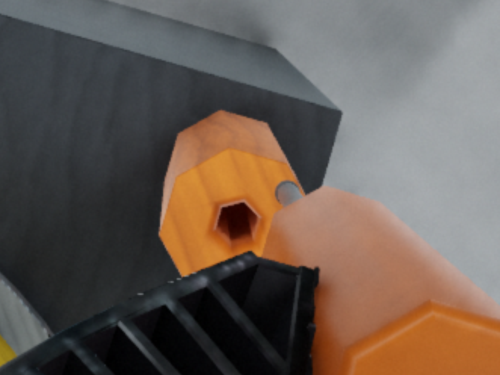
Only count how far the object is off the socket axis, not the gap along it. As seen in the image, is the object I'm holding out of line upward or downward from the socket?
upward
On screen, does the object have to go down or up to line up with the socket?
Down
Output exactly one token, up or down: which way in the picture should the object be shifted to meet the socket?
down
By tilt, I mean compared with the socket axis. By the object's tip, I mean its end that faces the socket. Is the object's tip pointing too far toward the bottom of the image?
Yes
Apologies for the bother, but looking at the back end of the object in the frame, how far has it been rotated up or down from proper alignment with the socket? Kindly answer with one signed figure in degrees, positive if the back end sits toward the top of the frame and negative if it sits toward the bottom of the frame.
+3.2°
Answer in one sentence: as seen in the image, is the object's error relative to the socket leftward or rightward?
Its error is rightward.
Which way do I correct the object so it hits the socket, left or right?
left
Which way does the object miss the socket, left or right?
right
